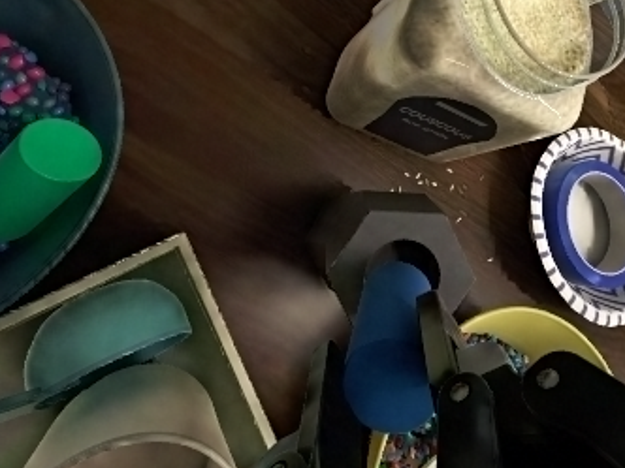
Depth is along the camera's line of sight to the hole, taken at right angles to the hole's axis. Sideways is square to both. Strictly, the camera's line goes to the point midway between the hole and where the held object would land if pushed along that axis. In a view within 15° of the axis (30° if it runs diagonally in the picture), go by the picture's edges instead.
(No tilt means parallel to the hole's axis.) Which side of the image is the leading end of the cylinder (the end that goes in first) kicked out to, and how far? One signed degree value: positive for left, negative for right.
-10°

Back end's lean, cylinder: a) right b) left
b

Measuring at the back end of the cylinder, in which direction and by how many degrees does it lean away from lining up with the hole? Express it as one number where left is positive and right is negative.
+10°

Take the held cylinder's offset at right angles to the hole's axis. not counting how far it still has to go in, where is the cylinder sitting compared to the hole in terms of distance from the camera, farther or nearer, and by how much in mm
farther, 2.7 mm

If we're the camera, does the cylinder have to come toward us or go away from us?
toward us

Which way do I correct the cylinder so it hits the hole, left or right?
right

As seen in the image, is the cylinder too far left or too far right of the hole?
Too far left
